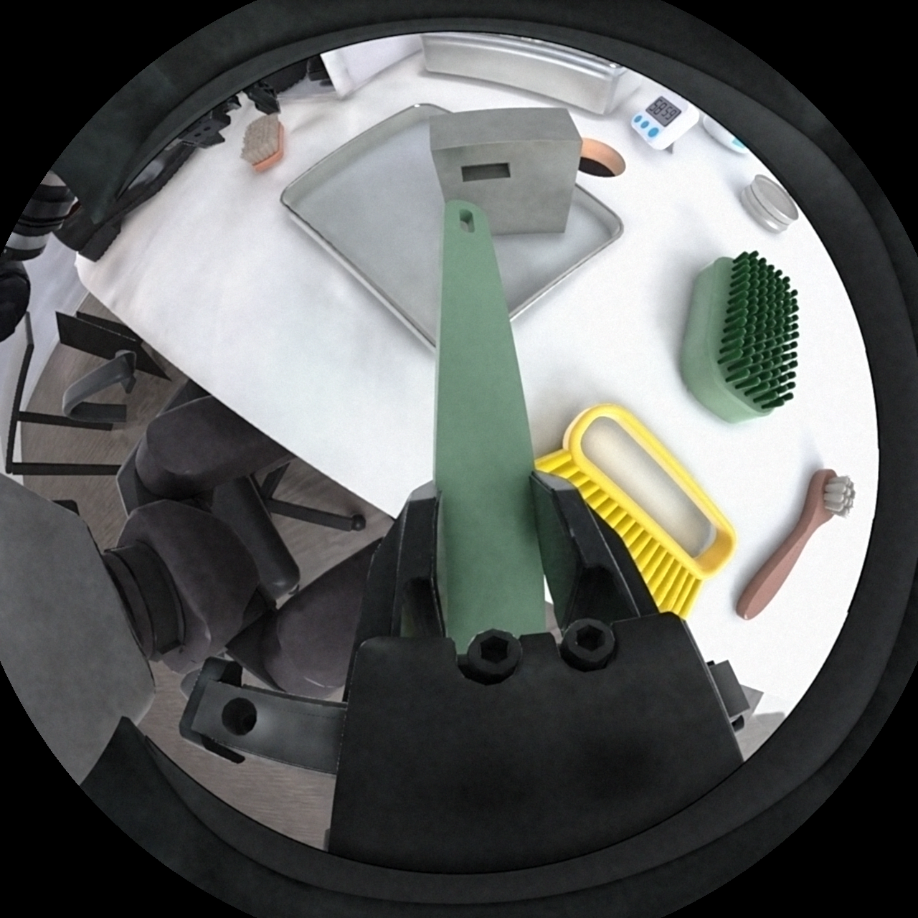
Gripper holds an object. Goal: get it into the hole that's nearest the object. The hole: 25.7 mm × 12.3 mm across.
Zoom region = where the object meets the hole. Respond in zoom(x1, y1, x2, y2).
zoom(320, 100, 570, 350)
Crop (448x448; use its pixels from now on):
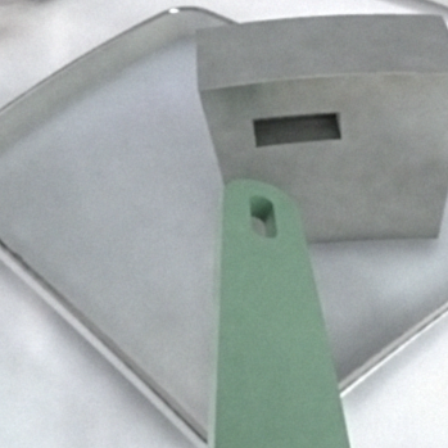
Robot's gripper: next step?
Tilt the object's back end 12.9° away from the camera, pivoting on its leading end. Roll it 25.7° counterclockwise, as seen from its back end. Shift the object 14.3 mm right and 4.3 mm toward the camera. Then guide it straight in.
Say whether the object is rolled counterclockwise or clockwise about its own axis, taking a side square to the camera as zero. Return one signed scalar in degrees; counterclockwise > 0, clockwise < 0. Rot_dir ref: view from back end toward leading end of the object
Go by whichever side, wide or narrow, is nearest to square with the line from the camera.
-22.5
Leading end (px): (254, 191)
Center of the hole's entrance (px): (297, 129)
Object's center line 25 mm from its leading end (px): (260, 242)
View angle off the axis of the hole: 40.9°
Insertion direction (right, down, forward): [-0.06, -1.00, 0.04]
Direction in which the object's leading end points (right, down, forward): [-0.05, -0.96, 0.26]
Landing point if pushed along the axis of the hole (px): (250, 143)
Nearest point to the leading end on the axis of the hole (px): (305, 176)
